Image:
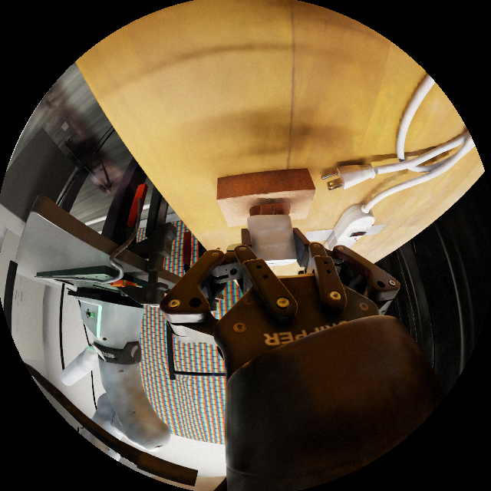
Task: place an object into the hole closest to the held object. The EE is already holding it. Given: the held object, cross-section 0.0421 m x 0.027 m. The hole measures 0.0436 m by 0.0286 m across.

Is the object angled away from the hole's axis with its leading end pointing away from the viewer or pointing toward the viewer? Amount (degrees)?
7° toward

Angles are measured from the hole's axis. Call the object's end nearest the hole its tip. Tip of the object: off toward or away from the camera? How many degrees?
Toward, 7°

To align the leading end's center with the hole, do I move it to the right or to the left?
Right

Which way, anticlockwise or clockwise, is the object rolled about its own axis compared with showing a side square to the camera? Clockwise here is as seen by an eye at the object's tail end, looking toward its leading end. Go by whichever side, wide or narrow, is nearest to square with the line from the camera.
Clockwise

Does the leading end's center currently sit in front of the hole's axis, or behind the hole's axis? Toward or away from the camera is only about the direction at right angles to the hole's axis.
In front

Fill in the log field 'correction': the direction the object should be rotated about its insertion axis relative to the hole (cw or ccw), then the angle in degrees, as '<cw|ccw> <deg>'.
ccw 9

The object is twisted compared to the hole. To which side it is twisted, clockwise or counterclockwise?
Clockwise
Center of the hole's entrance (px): (270, 211)
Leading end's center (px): (266, 206)
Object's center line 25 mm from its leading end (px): (269, 229)
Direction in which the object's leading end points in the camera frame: [-0.06, -0.96, 0.28]
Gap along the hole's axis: 0 mm
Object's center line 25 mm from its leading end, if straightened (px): (269, 228)
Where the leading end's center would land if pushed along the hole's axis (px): (266, 206)
